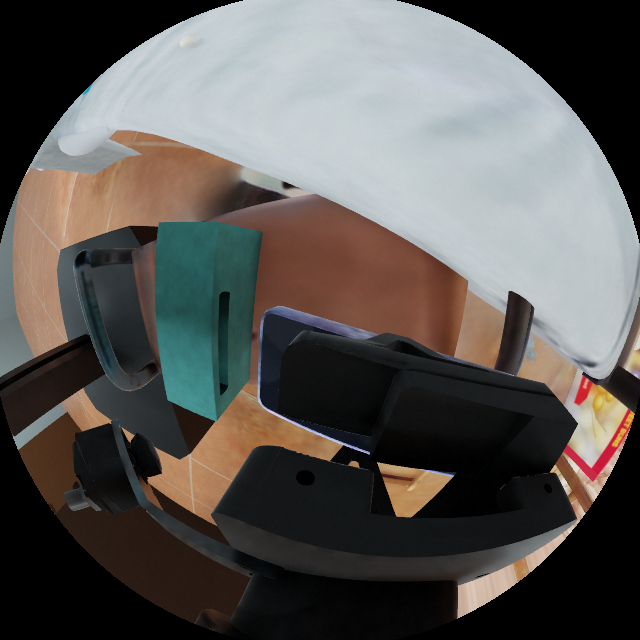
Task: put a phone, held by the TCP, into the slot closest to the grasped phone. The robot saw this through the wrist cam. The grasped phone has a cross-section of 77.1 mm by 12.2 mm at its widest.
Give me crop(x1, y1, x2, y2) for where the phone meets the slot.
crop(160, 260, 350, 450)
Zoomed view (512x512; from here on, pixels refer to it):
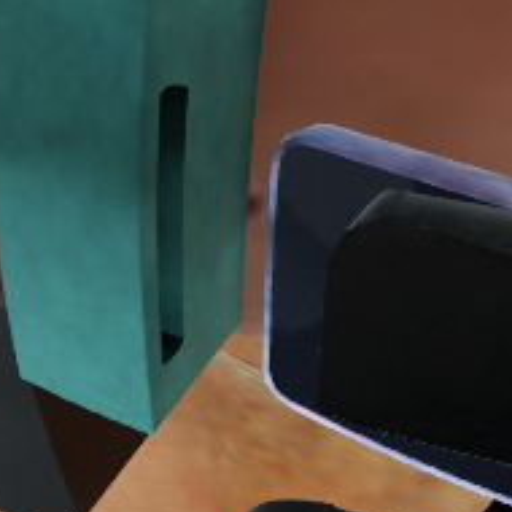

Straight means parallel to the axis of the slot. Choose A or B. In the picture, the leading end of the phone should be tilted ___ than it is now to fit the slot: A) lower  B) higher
A

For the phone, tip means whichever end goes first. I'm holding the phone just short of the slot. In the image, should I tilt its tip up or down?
Down

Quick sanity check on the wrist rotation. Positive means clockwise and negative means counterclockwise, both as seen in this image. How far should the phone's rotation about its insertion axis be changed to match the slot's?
2°

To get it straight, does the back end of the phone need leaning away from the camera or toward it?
Away from the camera

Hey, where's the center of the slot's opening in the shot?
x=170, y=234

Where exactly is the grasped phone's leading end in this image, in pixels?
x=276, y=266

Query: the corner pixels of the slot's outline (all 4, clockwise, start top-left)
x=160, y=89, x=189, y=79, x=184, y=344, x=162, y=368

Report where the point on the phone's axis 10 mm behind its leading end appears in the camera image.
x=309, y=281

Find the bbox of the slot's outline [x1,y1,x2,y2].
[160, 79, 189, 368]

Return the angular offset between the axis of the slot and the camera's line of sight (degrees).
63

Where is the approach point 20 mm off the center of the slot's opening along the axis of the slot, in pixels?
x=239, y=253

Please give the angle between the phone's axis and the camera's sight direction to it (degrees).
60

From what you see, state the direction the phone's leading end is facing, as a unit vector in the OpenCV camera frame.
[-0.90, -0.27, 0.33]

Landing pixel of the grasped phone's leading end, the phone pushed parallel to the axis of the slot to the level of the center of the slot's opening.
x=174, y=239
